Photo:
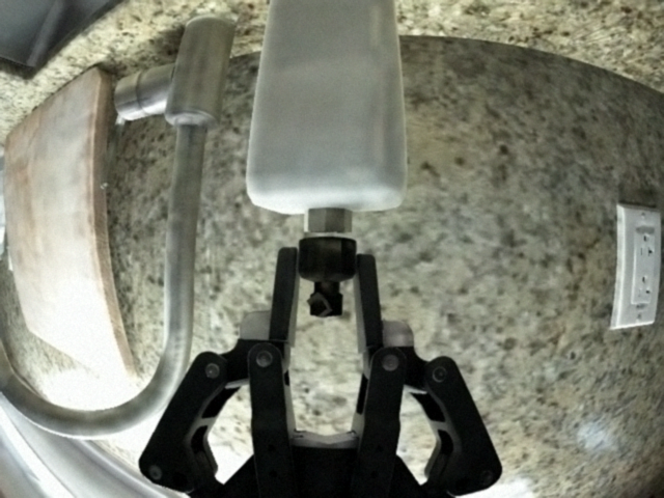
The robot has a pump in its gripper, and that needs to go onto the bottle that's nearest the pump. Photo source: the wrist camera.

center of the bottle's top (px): [327, 232]
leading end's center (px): [327, 240]
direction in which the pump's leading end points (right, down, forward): [0.03, -1.00, 0.10]
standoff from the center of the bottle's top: 3.6 mm
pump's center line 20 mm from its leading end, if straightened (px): [326, 289]
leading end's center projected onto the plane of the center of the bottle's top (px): [328, 231]
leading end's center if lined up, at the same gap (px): [327, 240]
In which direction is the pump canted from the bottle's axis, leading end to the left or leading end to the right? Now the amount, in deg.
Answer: 0 degrees
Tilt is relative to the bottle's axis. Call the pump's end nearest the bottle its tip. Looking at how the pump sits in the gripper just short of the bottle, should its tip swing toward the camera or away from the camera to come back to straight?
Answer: Its tip should swing 7° toward the camera.
